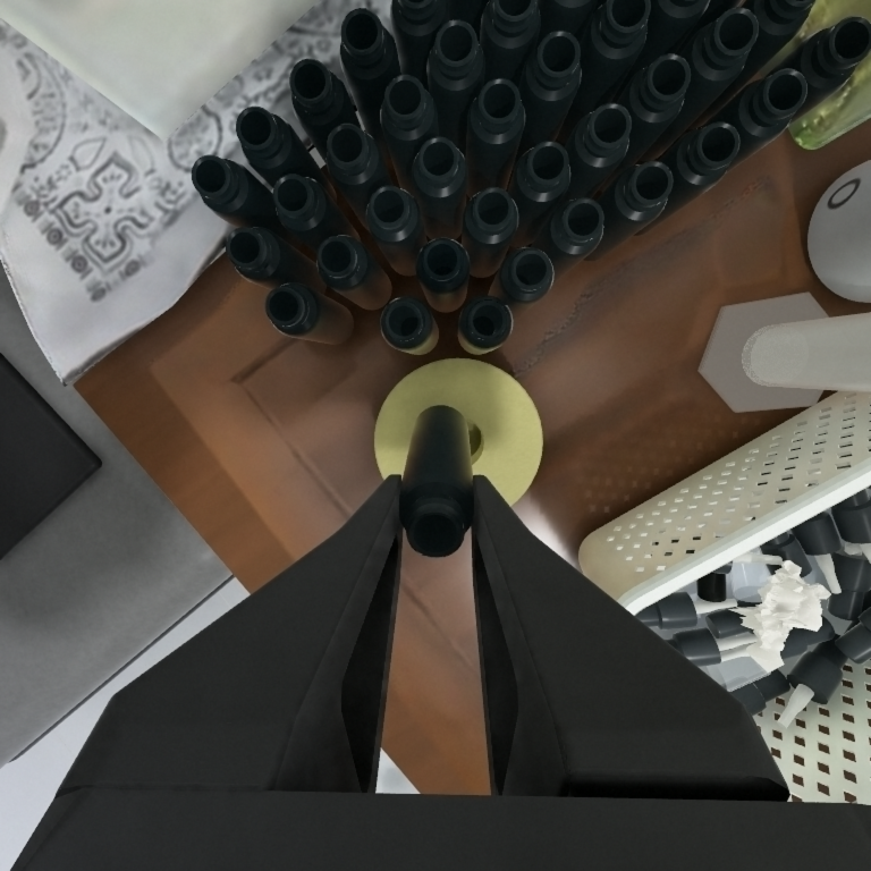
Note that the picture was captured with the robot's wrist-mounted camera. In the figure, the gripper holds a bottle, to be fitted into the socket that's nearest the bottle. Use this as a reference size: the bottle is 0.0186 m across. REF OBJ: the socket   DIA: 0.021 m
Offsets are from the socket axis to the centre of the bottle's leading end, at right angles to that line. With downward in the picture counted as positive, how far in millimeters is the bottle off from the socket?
-9 mm
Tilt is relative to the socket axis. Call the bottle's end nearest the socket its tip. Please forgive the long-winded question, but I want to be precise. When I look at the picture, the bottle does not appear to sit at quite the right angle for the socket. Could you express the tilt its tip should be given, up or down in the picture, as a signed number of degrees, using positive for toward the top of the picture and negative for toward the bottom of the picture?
-13°
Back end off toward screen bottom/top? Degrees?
Toward screen bottom, 13°
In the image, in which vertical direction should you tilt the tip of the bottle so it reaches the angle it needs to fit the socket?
Down
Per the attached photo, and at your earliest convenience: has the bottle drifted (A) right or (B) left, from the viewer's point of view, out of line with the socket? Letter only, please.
B
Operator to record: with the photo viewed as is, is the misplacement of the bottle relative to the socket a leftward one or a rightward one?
Leftward
